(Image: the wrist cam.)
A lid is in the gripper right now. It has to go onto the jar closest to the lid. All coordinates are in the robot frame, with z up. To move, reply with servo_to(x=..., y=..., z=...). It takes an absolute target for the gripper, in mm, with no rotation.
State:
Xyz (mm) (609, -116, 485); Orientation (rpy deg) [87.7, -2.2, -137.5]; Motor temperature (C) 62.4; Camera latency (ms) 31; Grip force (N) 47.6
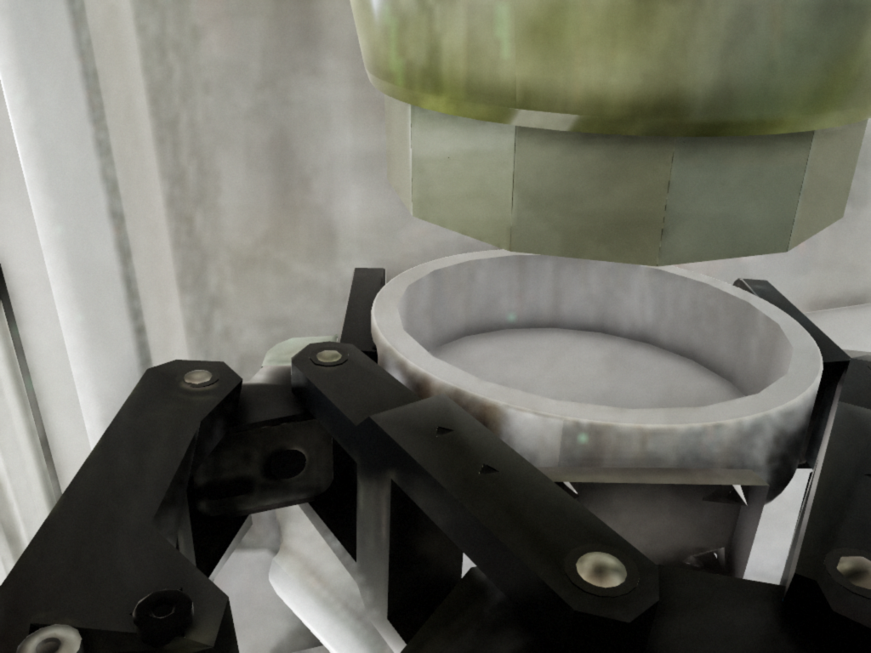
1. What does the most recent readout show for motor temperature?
62.4 C
